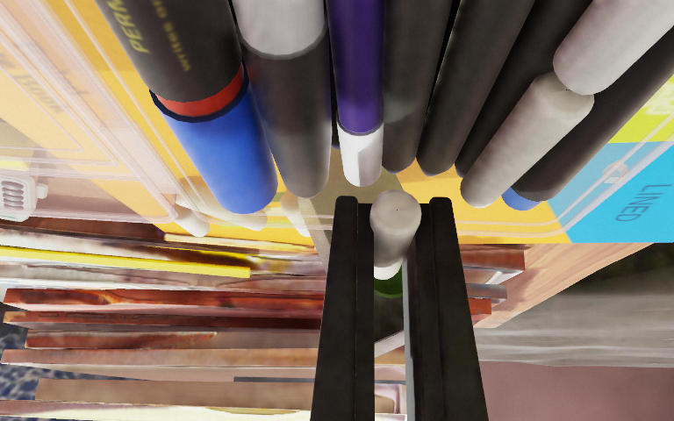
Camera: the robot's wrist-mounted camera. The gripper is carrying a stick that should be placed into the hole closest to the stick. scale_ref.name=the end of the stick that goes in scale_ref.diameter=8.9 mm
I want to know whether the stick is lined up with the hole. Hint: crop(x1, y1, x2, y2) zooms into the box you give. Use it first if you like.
crop(300, 200, 450, 350)
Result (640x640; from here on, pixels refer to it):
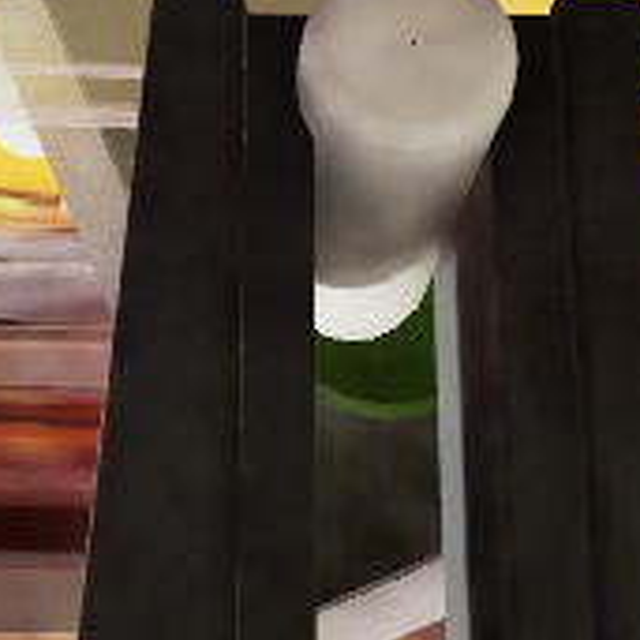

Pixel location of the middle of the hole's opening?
(386, 284)

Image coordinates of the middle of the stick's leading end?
(351, 272)

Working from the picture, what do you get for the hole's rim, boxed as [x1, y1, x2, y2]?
[266, 169, 506, 403]

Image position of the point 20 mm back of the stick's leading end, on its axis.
(381, 164)

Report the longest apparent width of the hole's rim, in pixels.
243

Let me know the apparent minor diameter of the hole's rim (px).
230

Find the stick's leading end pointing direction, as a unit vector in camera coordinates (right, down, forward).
[0.01, 0.35, 0.94]

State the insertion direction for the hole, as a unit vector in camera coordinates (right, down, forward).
[0.00, 0.36, 0.93]

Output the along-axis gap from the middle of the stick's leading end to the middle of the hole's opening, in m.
0.0009

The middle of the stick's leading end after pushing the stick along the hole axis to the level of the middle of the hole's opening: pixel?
(350, 276)

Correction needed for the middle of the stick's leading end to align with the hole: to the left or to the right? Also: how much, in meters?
0.0021 m right

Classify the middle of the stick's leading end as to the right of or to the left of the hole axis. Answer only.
left

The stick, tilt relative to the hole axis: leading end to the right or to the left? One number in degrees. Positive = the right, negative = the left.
0.1

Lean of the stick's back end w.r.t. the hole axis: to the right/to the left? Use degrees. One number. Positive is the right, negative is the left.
-0.1
